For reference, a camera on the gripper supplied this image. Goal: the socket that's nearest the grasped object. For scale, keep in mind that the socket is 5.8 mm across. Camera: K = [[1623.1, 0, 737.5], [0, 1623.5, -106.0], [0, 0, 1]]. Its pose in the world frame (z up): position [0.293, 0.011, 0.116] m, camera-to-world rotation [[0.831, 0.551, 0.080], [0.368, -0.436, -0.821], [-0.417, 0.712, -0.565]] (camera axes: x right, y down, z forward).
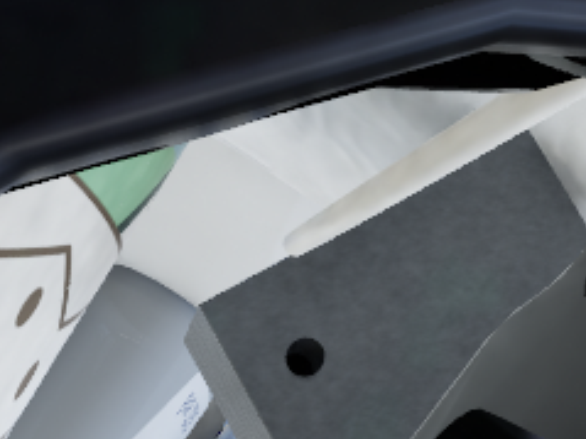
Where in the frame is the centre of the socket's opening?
[305, 356]
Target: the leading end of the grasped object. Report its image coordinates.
[293, 244]
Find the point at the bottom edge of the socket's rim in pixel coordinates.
[302, 376]
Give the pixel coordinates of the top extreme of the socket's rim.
[307, 337]
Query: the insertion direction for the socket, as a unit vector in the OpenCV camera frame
[-0.37, 0.44, 0.82]
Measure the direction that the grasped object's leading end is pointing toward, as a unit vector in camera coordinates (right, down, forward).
[-0.58, 0.39, 0.71]
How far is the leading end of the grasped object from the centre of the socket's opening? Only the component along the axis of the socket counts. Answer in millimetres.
Hard to tell when looking along the axis: roughly 11 to 39 mm. A side view would settle it.
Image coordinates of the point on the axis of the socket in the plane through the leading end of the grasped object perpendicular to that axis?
[331, 321]
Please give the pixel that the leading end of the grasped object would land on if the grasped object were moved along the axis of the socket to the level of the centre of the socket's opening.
[270, 286]
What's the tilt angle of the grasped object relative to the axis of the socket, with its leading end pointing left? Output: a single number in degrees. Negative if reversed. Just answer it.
14.0
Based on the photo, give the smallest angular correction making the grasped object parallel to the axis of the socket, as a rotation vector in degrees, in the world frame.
[7, 0, 12]
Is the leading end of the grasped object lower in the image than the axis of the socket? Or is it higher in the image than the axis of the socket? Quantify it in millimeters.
10.2 mm higher
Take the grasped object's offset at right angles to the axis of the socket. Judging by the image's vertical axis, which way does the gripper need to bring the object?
Down
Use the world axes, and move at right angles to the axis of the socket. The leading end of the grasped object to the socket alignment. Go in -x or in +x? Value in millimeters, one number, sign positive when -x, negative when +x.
-10.4
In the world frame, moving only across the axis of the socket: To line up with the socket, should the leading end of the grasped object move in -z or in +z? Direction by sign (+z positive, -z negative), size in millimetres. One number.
6.2
